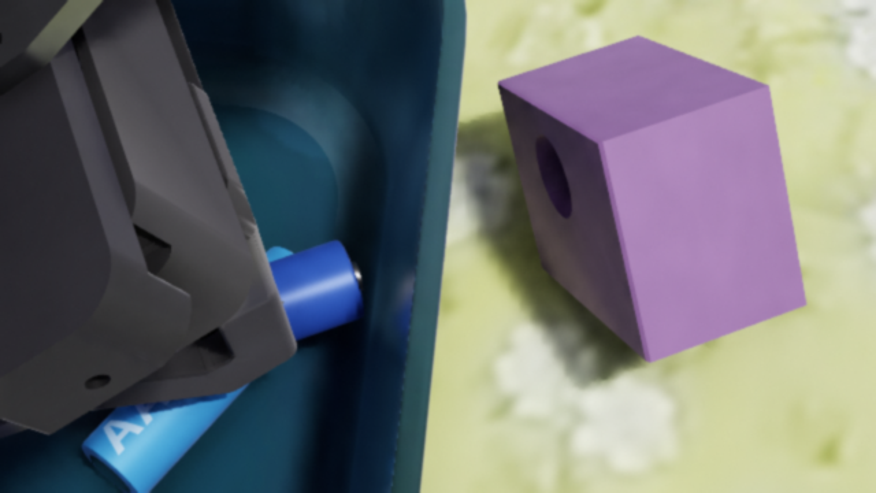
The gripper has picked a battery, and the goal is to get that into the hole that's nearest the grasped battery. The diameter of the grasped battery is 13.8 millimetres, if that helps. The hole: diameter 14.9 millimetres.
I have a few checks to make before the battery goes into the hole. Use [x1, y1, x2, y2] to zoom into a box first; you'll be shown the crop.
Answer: [210, 0, 660, 450]
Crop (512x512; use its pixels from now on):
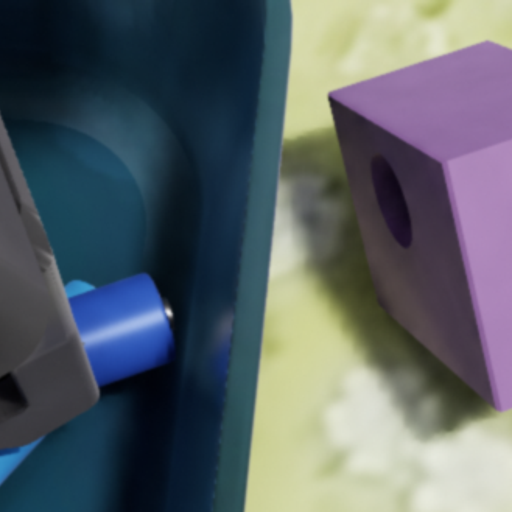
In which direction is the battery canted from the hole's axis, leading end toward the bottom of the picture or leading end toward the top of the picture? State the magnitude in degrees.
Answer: 0 deg
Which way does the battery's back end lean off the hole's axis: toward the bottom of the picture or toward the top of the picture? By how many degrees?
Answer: 0 deg
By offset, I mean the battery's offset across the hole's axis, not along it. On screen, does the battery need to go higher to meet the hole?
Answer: Yes
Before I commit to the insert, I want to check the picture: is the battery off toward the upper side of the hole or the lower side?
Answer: It's off toward the lower side in the picture.
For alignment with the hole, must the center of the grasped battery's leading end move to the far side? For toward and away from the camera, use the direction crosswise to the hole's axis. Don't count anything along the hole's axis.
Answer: no
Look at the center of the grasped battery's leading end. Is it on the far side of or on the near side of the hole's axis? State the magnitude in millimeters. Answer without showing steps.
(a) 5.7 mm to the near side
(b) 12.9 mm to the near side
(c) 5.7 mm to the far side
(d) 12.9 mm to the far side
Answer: c
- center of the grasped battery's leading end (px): [171, 312]
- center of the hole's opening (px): [391, 200]
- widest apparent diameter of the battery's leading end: 85 px
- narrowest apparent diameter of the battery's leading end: 11 px
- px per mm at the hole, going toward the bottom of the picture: 6.7
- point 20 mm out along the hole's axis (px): [265, 243]
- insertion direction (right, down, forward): [0.93, -0.32, 0.17]
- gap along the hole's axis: 35.8 mm
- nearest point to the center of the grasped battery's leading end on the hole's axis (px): [164, 277]
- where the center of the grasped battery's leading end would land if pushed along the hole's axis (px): [392, 236]
